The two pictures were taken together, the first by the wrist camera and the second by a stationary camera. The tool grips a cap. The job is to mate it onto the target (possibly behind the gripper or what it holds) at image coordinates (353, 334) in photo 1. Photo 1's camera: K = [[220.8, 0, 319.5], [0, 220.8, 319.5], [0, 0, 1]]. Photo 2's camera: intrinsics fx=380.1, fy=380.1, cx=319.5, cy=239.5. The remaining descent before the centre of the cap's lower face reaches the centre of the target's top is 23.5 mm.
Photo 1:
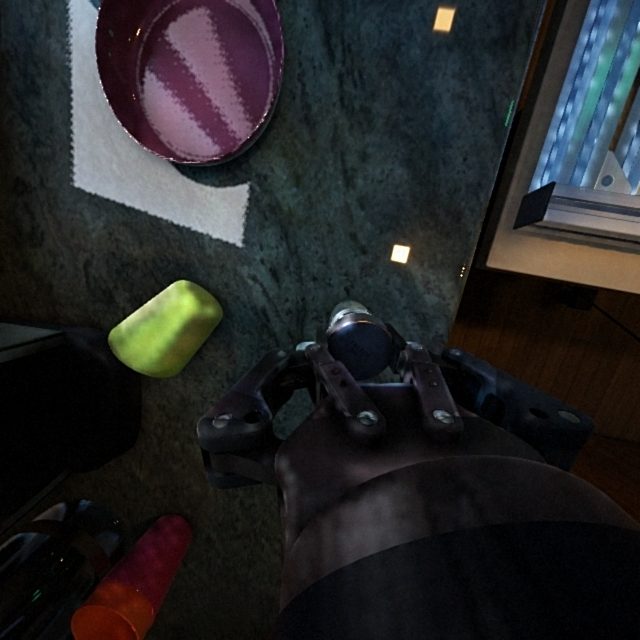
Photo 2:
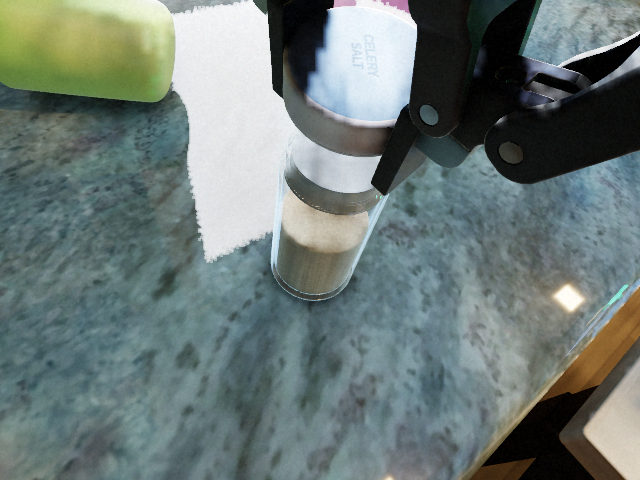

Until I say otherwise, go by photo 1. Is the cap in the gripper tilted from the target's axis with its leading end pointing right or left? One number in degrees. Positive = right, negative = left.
-5.5
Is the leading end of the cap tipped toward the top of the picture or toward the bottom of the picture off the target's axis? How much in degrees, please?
up, 10.9°
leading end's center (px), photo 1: (356,342)
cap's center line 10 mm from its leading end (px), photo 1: (358,349)
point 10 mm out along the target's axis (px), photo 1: (354,337)
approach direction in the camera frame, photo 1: [0.08, -0.16, 0.98]
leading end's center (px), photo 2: (356,97)
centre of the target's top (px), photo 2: (341,152)
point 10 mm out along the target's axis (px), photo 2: (347,130)
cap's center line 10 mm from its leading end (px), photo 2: (362,72)
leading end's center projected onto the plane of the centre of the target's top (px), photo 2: (341,153)
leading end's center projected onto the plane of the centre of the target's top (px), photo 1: (353,334)
